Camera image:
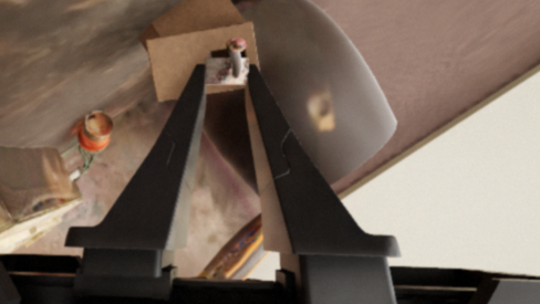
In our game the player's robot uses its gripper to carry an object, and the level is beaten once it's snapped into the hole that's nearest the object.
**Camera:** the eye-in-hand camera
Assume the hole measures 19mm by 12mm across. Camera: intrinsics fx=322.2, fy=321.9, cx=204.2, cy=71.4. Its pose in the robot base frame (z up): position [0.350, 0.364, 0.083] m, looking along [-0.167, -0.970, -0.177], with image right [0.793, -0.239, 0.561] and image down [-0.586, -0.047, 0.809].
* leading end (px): [225, 72]
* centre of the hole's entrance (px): [228, 60]
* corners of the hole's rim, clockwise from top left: [208, 51], [245, 45], [248, 68], [212, 74]
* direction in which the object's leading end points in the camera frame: [0.01, 0.08, 1.00]
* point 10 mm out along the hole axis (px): [228, 62]

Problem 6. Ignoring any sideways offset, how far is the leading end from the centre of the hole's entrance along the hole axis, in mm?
Hard to tell when looking along the axis: about 14 to 32 mm. A side view would settle it.
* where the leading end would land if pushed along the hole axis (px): [225, 65]
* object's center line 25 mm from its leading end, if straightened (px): [226, 82]

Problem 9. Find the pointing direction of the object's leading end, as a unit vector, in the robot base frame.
[-0.21, -0.97, -0.11]

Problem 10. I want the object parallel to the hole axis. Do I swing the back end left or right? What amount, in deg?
3° left

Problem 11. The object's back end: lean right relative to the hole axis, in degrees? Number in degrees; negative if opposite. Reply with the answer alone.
3

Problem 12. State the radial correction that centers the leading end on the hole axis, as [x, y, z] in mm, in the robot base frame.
[2.9, 0.3, -1.5]

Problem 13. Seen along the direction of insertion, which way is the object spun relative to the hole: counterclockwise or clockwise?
It's spun clockwise.

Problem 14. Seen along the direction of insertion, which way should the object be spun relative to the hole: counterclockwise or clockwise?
It should be spun counterclockwise.

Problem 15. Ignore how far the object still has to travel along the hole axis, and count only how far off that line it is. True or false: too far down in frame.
True

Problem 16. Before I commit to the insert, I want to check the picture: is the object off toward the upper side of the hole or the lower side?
It's off toward the lower side in the picture.

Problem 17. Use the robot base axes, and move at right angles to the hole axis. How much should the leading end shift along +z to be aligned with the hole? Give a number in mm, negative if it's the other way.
-1.5

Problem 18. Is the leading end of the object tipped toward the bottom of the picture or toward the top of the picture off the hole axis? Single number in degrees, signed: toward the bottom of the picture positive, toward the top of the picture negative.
13

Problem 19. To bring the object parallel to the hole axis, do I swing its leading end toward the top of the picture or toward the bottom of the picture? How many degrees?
13° up
